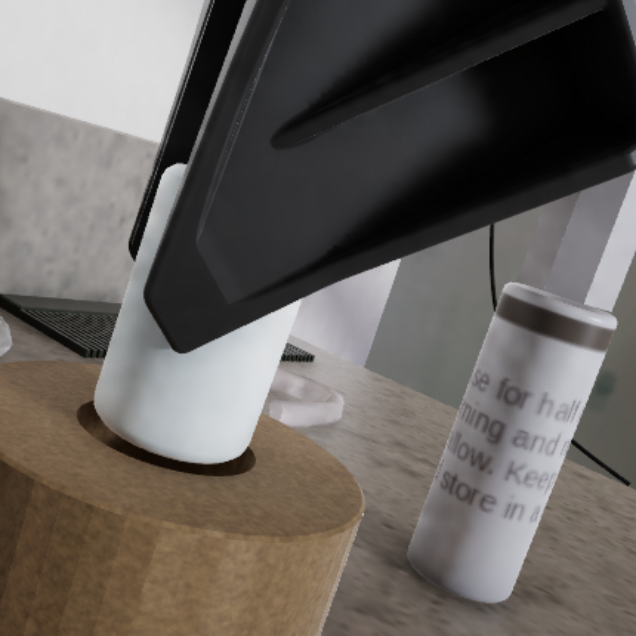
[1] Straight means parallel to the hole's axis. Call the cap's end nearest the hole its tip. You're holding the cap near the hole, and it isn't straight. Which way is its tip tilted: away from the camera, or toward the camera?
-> away

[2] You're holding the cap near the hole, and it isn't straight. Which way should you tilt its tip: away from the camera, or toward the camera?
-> toward

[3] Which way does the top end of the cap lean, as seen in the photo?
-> Right

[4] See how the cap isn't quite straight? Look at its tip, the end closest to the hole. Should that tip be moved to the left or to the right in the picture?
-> Right

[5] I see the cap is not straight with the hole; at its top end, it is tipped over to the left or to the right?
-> It is tipped to the right.
